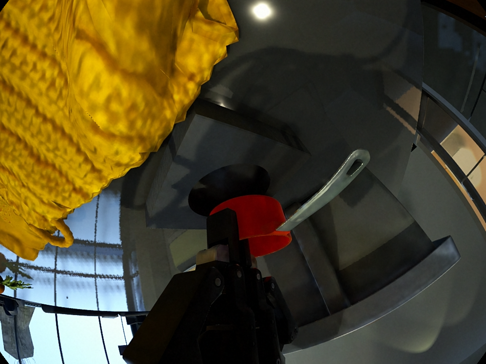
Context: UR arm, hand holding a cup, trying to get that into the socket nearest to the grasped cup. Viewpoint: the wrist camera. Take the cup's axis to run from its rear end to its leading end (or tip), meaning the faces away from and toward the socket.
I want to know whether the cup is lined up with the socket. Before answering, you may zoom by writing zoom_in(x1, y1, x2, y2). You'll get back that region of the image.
zoom_in(170, 100, 340, 270)
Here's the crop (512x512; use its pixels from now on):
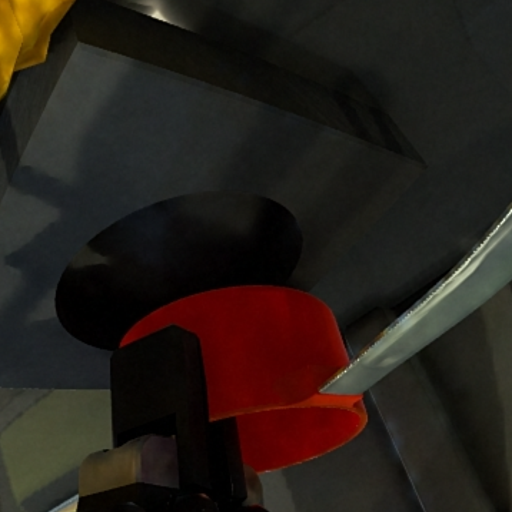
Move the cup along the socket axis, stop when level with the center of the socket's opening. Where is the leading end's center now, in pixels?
[217, 317]
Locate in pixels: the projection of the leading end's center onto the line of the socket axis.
[191, 305]
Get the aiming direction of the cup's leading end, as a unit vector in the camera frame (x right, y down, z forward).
[-0.16, -0.81, 0.56]
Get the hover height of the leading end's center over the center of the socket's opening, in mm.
7.1 mm
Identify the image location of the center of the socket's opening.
[183, 283]
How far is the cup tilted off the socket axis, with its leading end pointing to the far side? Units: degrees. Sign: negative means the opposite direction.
-1.5
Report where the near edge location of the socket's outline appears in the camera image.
[150, 203]
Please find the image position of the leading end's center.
[225, 337]
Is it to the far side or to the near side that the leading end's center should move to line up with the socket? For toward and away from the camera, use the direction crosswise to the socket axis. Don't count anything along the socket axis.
Near side
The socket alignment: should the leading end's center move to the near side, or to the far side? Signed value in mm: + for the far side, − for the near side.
-22.6
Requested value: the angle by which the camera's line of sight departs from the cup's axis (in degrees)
64.4 degrees
